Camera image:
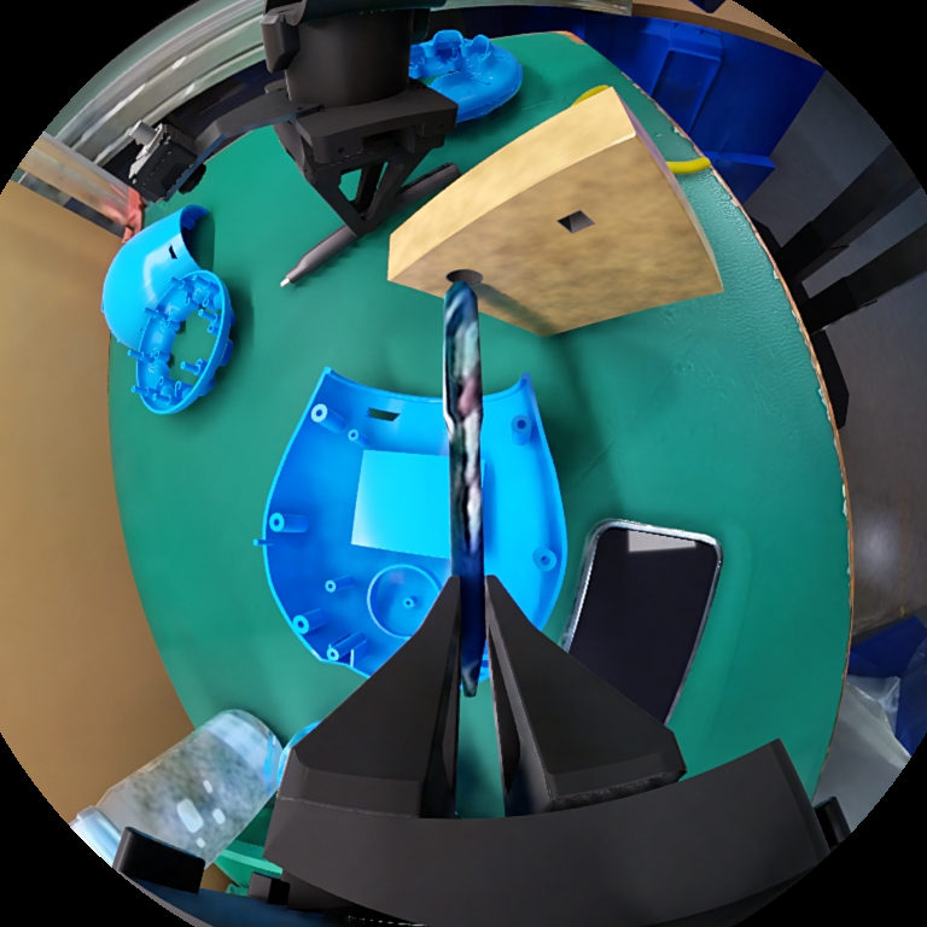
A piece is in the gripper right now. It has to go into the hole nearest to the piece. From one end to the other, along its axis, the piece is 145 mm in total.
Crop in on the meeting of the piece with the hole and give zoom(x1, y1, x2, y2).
zoom(390, 270, 520, 400)
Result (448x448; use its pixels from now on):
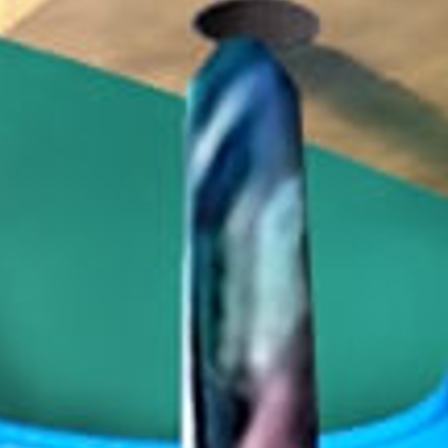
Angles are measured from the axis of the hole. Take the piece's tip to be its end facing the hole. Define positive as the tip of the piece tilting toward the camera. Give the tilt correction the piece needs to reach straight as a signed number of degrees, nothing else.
6
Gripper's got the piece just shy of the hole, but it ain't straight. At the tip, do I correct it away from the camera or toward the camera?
Toward
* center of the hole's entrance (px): (256, 24)
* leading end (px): (243, 47)
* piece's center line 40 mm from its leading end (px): (251, 394)
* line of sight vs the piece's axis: 55°
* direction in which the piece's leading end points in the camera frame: [-0.02, -0.99, 0.13]
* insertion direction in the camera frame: [-0.03, -1.00, 0.03]
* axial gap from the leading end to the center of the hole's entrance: 3 mm
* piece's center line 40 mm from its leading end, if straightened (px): (252, 405)
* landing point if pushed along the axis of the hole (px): (242, 23)
